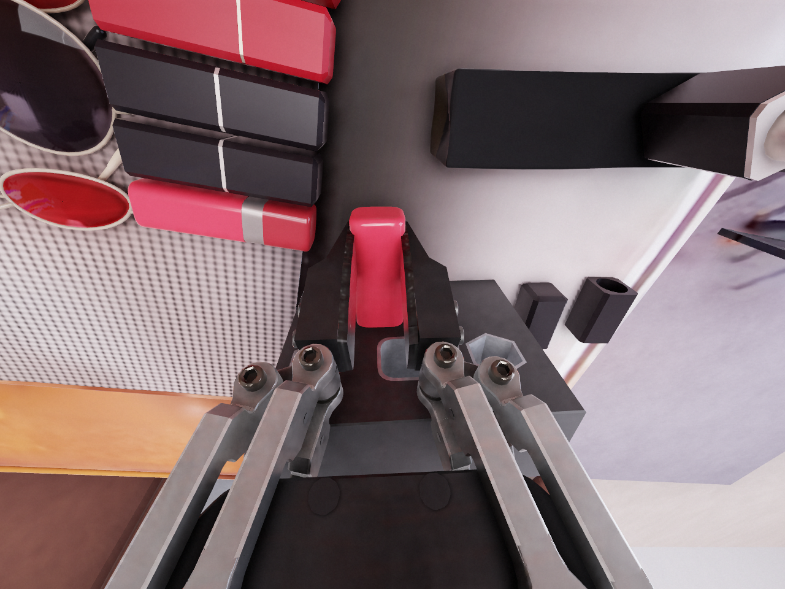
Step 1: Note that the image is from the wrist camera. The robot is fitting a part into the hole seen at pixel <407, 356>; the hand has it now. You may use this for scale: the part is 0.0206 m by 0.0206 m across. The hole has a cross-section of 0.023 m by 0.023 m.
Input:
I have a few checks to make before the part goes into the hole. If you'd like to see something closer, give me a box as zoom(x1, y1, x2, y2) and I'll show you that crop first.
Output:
zoom(300, 190, 530, 420)
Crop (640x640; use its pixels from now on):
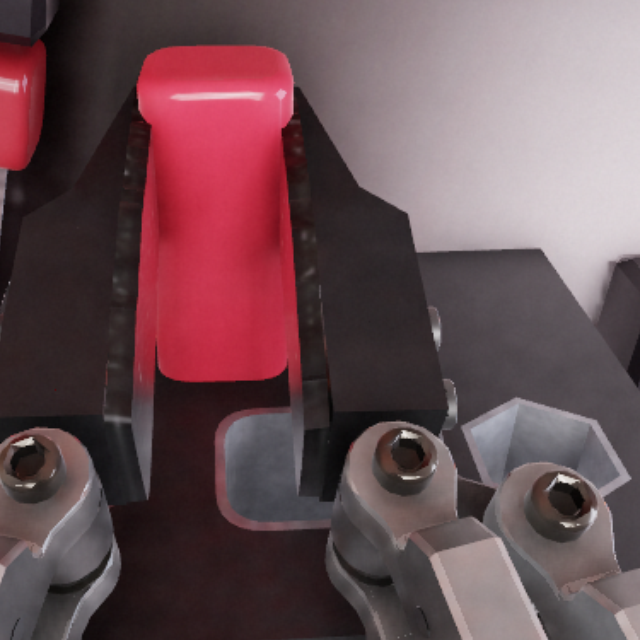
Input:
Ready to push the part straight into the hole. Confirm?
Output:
No. Tilt the part's rear end 2.4 degrees toward the camera, pivoting on its leading end. Shift the part 0.0121 m right and 0.0161 m toward the camera. Then slide it straight in.
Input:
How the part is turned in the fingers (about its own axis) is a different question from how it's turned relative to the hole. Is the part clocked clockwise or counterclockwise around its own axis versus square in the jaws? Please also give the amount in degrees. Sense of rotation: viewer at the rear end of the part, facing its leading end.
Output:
0.5 degrees clockwise
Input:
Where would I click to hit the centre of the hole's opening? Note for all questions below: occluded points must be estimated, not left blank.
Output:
(299, 462)
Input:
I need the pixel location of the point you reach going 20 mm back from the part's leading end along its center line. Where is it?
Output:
(220, 233)
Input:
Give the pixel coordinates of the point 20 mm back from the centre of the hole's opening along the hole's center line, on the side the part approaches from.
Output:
(302, 360)
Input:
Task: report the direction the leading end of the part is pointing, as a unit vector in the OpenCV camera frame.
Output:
[0.00, 0.86, 0.51]
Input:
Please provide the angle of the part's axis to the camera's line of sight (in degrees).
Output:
55.6
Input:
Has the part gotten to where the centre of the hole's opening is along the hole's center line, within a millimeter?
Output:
no
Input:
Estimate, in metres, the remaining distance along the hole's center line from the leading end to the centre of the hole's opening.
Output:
0.0111 m
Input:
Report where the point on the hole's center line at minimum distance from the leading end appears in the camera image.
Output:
(301, 408)
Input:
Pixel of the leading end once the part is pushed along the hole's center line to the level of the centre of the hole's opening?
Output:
(224, 394)
